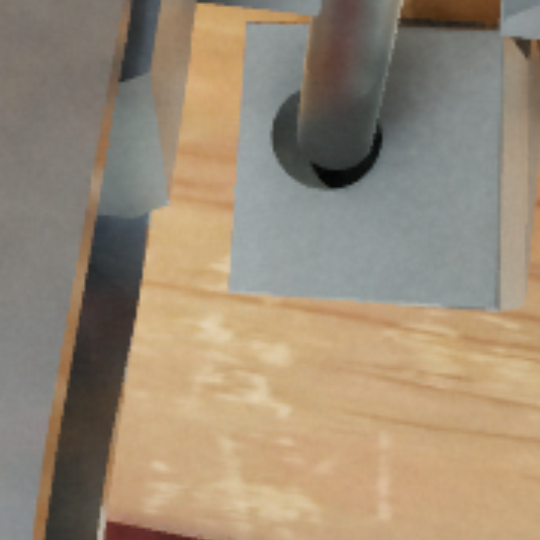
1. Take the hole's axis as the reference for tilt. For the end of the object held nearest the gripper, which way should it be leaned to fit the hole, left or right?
left
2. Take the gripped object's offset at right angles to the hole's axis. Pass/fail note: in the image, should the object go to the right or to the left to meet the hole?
To the left
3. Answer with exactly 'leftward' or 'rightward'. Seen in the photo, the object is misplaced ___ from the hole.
rightward
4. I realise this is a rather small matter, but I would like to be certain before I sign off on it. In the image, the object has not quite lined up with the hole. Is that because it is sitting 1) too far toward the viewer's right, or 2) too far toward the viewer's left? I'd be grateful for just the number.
1
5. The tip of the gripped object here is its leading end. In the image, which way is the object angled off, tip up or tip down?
Tip down
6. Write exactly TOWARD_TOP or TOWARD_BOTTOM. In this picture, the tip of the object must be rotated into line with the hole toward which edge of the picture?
TOWARD_TOP
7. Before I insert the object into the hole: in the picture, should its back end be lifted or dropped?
Dropped
